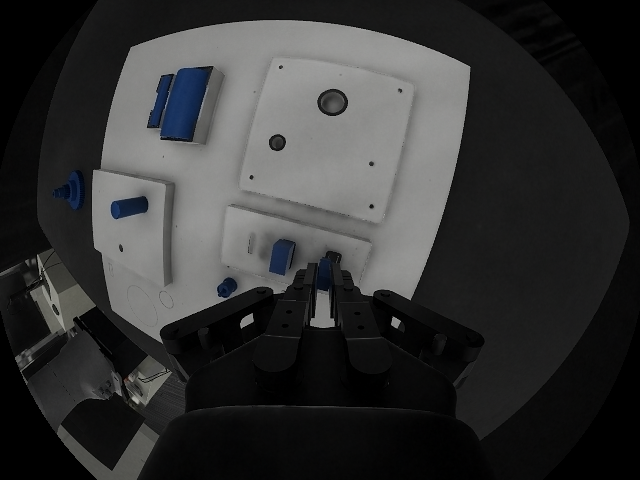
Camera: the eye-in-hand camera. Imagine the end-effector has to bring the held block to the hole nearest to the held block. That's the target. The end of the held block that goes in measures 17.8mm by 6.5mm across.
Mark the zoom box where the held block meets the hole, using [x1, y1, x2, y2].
[270, 220, 370, 320]
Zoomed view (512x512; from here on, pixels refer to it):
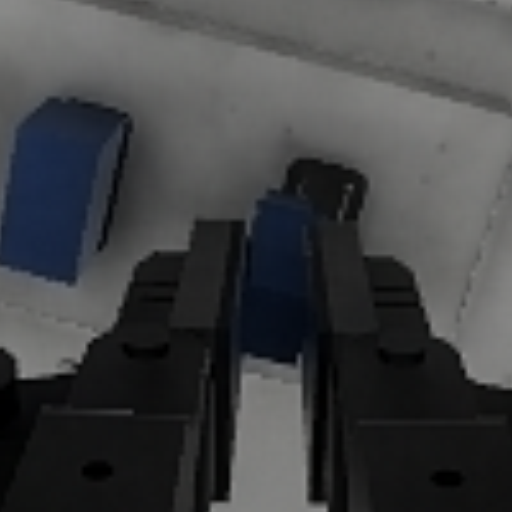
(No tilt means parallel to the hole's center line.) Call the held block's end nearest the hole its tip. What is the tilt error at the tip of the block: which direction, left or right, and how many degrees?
Left, 4°
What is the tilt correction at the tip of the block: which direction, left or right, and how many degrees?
Right, 4°
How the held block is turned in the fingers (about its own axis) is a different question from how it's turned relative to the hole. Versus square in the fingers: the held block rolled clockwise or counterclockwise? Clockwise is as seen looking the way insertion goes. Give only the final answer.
Clockwise
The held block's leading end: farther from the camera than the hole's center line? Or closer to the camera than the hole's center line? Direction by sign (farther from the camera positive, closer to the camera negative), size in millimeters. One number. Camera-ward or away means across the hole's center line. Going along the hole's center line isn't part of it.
2
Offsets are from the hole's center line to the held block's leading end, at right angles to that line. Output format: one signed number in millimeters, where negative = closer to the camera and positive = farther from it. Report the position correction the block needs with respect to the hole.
-2
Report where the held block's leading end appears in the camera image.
(273, 248)
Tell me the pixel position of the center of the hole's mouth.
(311, 237)
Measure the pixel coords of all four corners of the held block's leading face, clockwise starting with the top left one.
(268, 187), (311, 199), (278, 307), (236, 296)
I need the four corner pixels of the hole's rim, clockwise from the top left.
(303, 171), (353, 184), (318, 301), (270, 288)
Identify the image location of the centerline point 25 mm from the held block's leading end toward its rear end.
(271, 321)
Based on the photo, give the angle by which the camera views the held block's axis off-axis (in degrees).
22°
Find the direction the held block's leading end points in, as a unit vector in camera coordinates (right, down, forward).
[0.02, -0.25, 0.97]
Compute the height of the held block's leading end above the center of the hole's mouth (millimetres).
3 mm
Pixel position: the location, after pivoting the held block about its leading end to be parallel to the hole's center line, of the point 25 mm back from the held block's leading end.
(255, 322)
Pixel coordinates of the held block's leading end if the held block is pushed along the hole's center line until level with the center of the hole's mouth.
(275, 241)
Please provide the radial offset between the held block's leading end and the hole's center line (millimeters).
5 mm
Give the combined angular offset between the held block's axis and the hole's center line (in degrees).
5°
